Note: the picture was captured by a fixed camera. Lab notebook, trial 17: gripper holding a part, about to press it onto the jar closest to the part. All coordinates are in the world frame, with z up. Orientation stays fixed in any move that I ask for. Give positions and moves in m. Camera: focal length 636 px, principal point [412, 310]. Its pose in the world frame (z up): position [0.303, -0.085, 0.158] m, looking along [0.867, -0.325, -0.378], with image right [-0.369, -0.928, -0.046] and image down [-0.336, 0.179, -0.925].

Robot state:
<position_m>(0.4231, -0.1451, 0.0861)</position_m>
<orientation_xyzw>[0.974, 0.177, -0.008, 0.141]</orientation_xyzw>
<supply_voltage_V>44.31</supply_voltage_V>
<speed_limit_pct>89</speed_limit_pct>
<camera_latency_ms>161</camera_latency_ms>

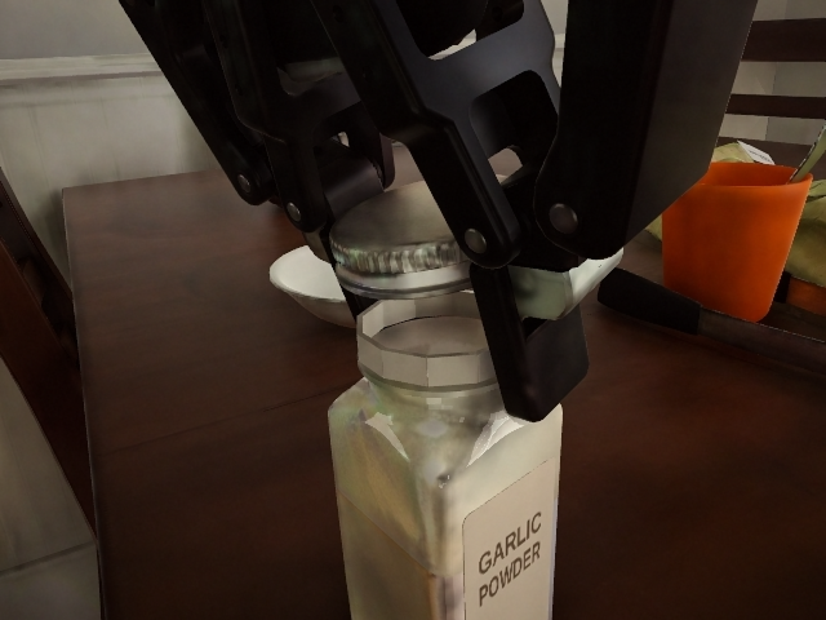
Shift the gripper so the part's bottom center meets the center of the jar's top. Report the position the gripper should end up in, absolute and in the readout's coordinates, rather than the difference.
(0.4230, -0.1452, 0.0706)
